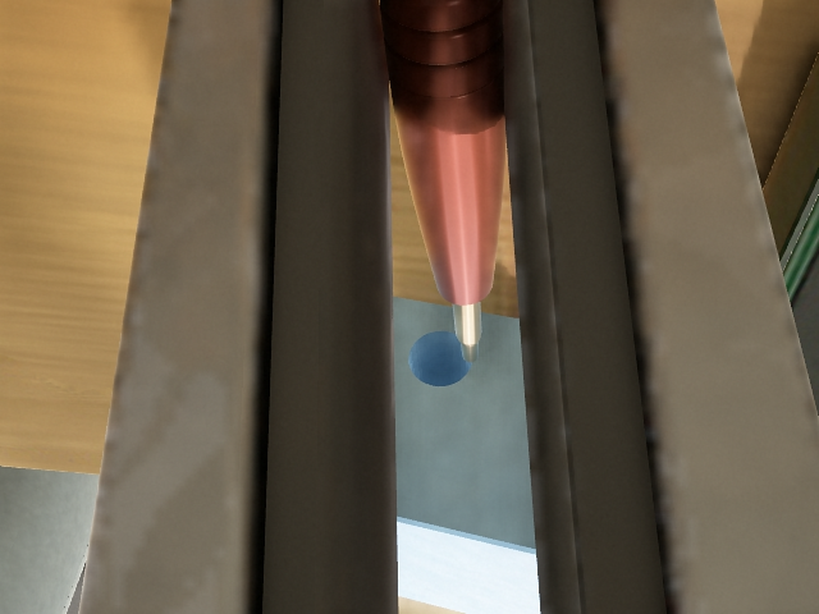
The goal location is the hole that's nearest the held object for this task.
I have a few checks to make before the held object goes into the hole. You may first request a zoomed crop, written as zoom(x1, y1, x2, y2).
zoom(350, 210, 590, 450)
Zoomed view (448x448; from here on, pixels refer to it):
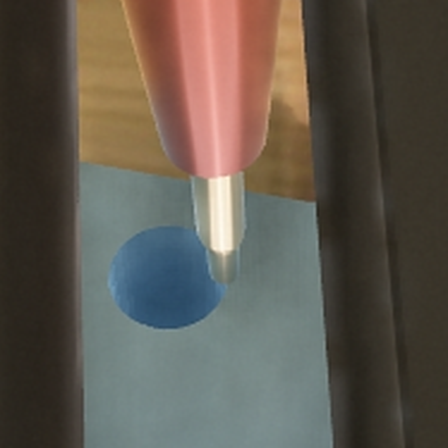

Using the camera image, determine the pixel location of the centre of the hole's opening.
[168, 276]

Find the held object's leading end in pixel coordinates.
[225, 284]

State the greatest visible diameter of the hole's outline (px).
119

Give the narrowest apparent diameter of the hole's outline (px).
102

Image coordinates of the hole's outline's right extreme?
[227, 273]

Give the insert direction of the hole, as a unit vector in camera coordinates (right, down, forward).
[0.08, 0.55, 0.83]

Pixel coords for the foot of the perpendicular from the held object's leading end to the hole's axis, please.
[167, 265]

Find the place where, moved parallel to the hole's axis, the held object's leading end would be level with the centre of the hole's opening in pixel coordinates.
[225, 295]

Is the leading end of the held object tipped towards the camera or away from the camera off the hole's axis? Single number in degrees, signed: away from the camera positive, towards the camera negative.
0

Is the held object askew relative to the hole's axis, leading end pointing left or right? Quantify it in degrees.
1° right

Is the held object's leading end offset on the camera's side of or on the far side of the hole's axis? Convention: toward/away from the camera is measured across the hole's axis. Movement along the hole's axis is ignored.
Camera's side
